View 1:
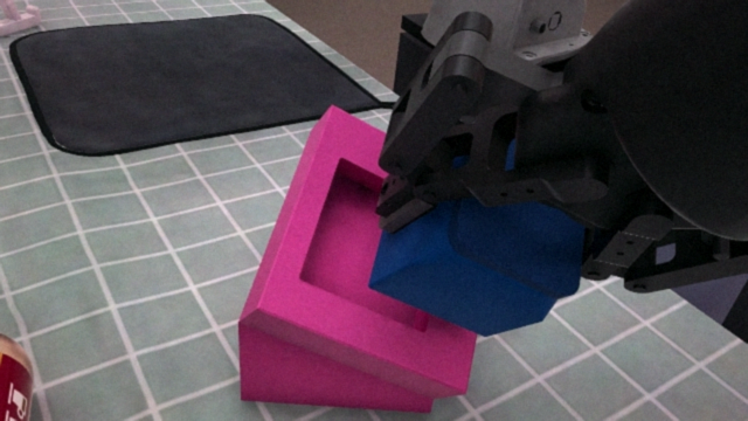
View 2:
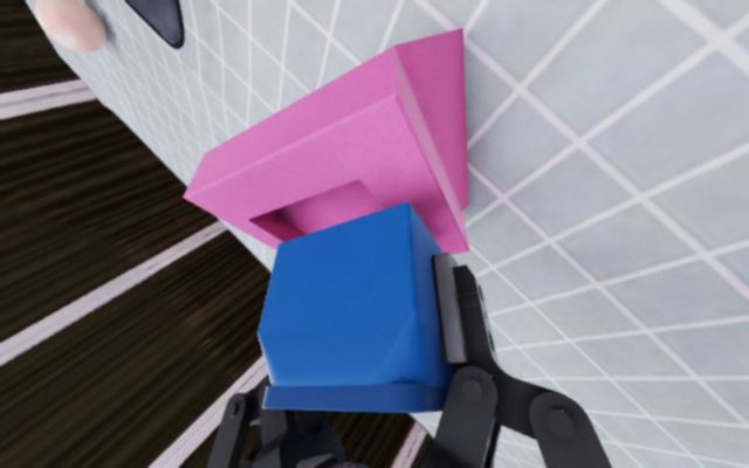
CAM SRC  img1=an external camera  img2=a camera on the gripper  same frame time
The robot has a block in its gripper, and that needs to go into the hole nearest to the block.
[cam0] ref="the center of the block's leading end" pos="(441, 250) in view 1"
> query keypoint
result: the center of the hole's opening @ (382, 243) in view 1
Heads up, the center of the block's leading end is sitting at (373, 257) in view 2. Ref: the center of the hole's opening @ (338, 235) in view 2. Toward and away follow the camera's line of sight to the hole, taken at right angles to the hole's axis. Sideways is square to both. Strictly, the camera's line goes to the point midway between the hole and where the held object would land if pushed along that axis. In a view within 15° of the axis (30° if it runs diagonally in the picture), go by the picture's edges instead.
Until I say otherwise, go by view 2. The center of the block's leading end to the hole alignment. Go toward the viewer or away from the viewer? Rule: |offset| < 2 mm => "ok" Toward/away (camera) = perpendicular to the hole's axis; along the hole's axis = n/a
away
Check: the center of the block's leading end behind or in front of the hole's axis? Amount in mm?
in front, 12.3 mm
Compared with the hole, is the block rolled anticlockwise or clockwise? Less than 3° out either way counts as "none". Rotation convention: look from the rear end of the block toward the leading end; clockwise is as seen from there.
none
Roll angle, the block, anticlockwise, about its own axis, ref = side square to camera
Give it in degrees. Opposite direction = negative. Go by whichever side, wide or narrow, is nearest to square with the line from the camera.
29.4
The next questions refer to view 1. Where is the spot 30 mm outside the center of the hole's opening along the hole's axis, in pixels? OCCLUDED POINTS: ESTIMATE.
(413, 223)
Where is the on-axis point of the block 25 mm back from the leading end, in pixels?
(473, 234)
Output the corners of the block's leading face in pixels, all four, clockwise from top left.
(398, 166), (505, 219), (486, 338), (367, 287)
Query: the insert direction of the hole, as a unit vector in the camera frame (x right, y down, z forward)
[-0.44, 0.33, 0.84]
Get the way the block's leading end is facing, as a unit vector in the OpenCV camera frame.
[-0.45, 0.33, 0.83]
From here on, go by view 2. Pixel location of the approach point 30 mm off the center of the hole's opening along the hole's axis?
(333, 287)
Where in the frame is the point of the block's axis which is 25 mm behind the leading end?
(372, 309)
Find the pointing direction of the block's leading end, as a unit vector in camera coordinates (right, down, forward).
[0.01, -0.85, 0.53]
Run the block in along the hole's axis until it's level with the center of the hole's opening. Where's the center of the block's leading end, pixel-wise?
(373, 224)
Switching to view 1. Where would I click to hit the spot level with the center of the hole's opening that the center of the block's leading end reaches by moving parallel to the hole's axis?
(421, 261)
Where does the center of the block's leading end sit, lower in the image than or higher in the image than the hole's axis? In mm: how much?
lower, 16.8 mm
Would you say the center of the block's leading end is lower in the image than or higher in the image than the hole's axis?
lower
